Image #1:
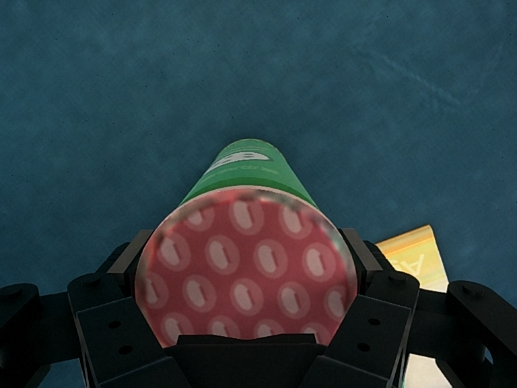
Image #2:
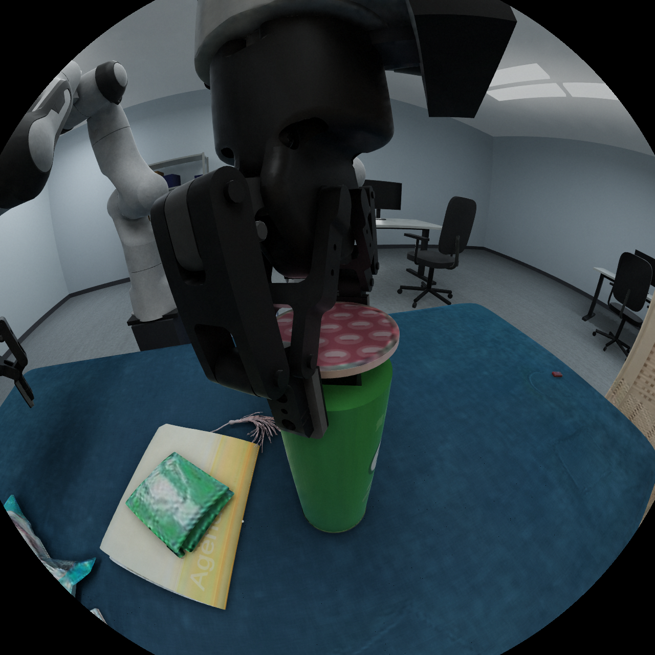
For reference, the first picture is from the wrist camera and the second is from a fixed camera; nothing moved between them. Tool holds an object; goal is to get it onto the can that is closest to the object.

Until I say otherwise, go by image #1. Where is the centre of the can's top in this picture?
[247, 268]

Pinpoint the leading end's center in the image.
[247, 290]

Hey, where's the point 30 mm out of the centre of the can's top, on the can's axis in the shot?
[247, 305]

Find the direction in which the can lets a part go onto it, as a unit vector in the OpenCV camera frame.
[-0.03, -0.17, 0.98]

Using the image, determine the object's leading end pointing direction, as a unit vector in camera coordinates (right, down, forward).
[-0.02, -0.24, 0.97]

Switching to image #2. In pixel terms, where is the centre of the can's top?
[330, 364]

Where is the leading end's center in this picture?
[329, 334]

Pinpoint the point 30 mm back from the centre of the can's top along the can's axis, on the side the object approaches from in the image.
[330, 315]

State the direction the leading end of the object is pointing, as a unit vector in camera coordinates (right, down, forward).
[0.06, 0.88, 0.47]

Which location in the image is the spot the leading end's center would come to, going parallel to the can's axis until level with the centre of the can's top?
[329, 363]

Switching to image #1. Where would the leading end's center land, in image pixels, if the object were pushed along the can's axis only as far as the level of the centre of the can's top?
[246, 269]

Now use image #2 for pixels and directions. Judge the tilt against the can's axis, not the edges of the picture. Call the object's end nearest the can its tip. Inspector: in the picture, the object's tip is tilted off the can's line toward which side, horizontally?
Right

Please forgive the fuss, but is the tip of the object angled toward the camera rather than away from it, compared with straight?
Yes

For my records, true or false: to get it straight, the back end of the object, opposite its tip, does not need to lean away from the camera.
True

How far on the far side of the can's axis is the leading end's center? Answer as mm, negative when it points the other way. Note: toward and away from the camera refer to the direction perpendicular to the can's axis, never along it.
0.4

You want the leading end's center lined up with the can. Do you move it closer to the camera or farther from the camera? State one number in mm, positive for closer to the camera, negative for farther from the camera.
0.4

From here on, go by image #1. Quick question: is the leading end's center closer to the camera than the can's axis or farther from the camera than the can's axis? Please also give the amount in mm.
0.5 mm farther
